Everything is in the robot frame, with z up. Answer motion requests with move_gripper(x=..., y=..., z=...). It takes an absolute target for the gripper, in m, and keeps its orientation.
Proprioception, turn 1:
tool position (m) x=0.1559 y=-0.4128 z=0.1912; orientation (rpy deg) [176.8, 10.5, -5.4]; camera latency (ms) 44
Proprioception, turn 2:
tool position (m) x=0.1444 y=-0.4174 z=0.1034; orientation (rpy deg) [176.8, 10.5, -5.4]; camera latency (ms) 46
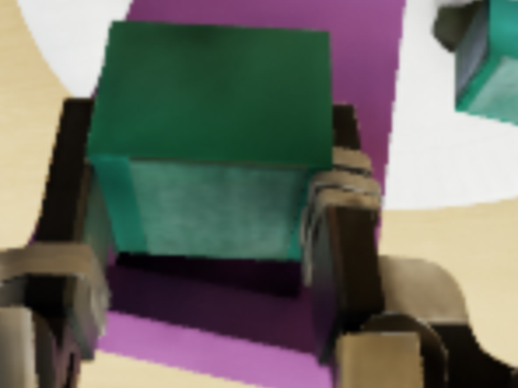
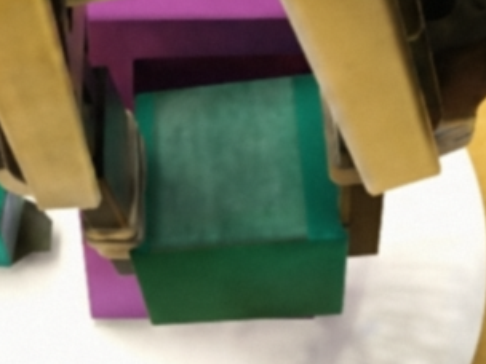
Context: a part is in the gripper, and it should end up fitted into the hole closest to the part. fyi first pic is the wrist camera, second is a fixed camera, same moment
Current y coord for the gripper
-0.4174 m
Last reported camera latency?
46 ms
